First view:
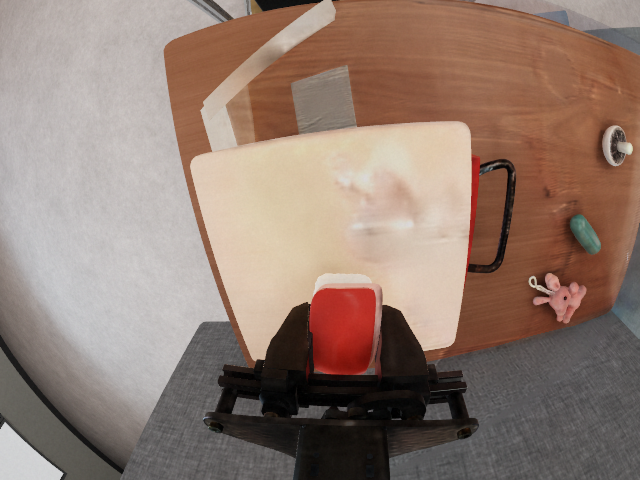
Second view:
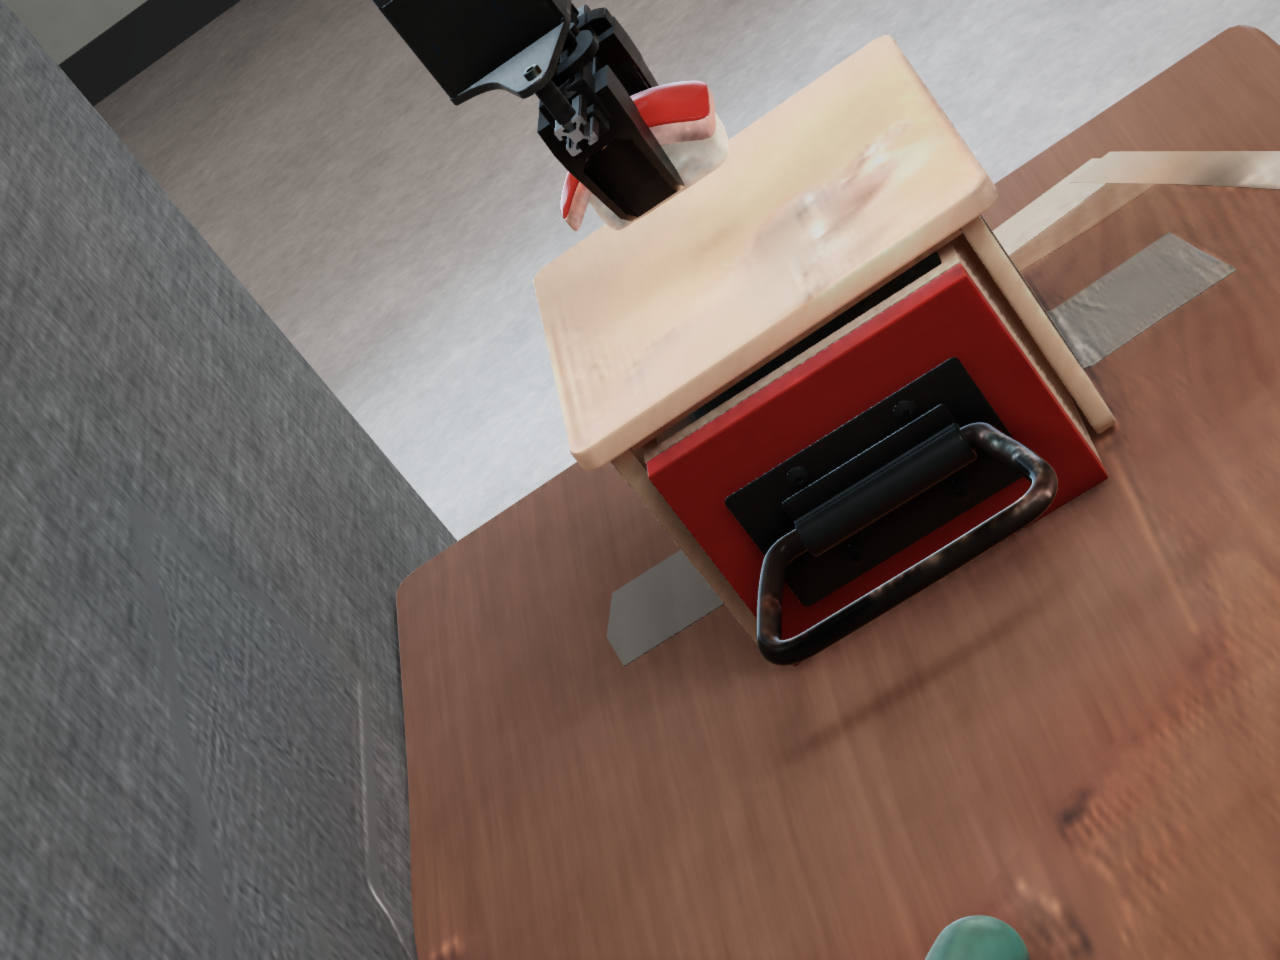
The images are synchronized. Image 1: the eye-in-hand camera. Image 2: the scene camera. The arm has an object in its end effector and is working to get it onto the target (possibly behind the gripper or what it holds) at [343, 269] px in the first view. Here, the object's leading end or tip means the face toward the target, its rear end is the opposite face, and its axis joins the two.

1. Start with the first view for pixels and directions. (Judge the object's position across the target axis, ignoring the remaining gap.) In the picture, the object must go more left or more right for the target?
More right
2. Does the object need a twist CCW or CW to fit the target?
It needs a 7° twist CCW.
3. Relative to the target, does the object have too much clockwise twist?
Yes.
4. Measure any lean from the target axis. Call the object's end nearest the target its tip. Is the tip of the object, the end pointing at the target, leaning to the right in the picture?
Yes
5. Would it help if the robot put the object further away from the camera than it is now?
No
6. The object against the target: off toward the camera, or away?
away
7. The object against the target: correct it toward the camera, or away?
toward the camera
